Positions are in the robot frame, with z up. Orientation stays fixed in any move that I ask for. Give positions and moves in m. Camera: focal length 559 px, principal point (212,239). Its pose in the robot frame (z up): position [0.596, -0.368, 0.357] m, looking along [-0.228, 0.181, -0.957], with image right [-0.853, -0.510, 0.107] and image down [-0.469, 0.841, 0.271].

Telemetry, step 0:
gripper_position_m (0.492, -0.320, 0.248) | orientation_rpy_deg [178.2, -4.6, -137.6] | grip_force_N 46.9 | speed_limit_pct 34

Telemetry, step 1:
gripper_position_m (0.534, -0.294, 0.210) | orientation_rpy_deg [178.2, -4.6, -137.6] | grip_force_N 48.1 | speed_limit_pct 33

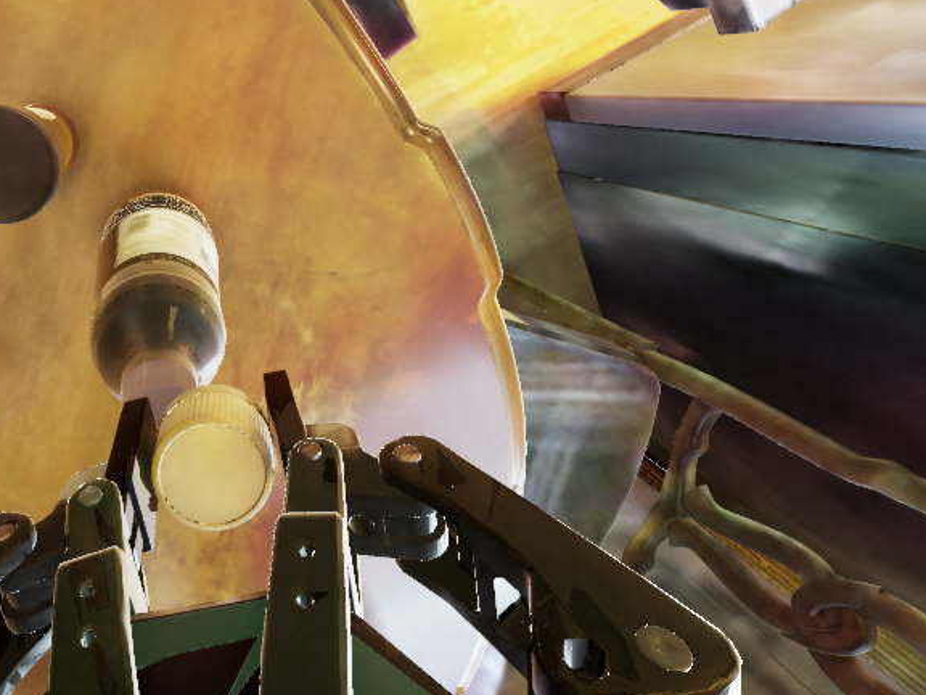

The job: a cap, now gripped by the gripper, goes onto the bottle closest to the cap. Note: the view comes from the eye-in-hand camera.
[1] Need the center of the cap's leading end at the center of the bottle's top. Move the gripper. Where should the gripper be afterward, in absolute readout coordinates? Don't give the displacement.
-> (0.546, -0.287, 0.200)

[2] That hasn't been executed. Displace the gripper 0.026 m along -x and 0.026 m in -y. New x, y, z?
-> (0.508, -0.320, 0.210)
